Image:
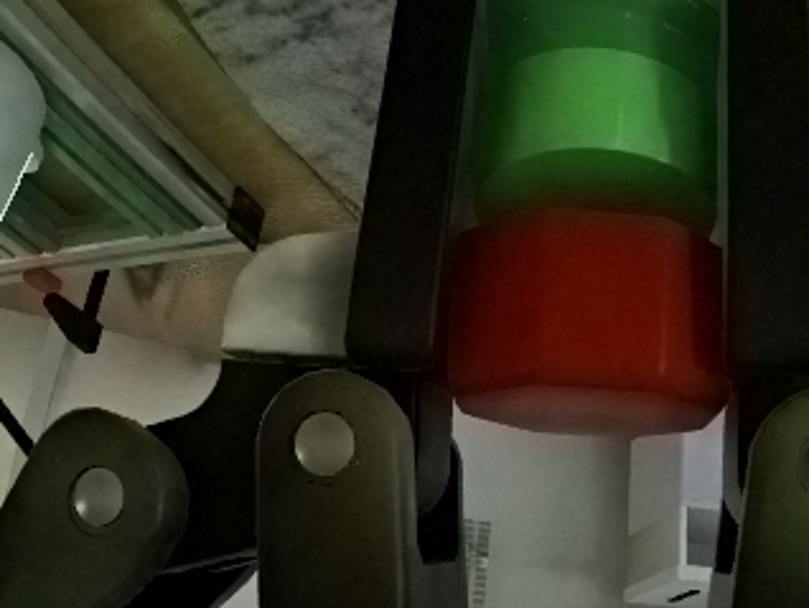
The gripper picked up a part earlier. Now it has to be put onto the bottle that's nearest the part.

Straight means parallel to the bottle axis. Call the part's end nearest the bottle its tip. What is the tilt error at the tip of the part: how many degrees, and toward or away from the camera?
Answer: 9° toward the camera
